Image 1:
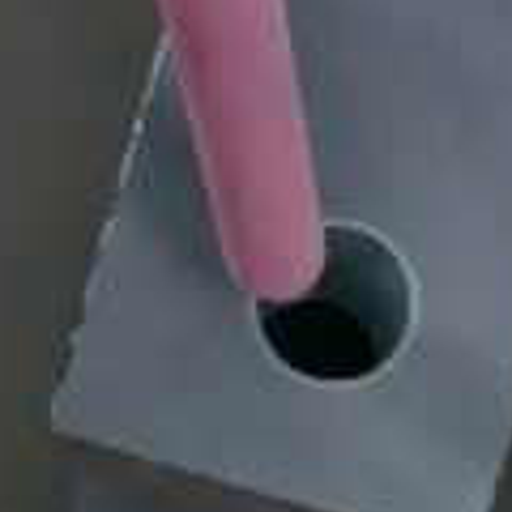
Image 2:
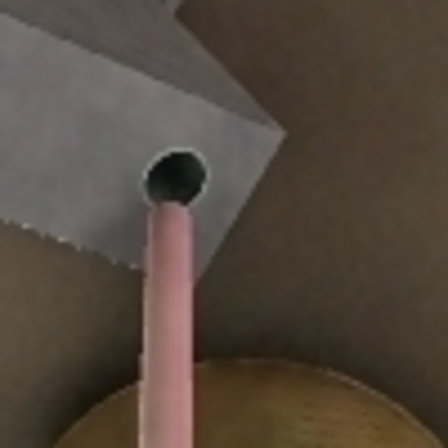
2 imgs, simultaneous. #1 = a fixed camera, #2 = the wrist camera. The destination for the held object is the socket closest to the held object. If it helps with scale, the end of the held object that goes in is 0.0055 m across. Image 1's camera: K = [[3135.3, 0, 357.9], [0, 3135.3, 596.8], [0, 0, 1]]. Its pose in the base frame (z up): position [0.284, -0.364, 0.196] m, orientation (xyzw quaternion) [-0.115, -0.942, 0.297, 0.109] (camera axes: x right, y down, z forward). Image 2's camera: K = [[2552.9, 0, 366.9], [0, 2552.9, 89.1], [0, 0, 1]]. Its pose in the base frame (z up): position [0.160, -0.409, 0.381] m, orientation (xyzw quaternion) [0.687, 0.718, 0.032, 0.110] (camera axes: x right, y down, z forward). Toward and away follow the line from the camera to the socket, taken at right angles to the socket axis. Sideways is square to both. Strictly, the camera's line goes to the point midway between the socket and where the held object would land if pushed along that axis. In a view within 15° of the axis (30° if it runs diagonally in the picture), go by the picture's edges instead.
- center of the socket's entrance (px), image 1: [334, 303]
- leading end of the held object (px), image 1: [278, 268]
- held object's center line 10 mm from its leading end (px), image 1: [258, 173]
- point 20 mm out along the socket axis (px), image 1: [351, 257]
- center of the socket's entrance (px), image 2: [175, 180]
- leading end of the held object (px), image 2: [169, 213]
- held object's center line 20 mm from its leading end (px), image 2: [167, 298]
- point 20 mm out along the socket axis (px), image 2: [236, 253]
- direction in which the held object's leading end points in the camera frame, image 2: [-0.06, -0.46, 0.89]
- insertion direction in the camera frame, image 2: [-0.43, -0.41, 0.80]
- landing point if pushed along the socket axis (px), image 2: [159, 201]
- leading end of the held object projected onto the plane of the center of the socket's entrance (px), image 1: [277, 275]

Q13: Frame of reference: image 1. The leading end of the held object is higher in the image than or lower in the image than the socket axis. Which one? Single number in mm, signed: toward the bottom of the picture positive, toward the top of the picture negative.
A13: -1

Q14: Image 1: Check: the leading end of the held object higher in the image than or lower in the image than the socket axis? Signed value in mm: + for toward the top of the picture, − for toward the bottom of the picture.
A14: 1

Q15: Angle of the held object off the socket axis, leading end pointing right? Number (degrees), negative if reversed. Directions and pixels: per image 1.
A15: 7

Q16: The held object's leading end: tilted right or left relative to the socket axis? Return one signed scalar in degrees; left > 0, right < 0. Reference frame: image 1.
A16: -7

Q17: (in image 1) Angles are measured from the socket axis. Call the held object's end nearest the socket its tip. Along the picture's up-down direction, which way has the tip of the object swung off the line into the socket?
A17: Downward

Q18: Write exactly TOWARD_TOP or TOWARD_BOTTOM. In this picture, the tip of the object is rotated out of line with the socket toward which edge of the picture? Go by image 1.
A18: TOWARD_BOTTOM

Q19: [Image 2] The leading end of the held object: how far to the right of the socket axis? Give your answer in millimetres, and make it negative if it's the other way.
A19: -3
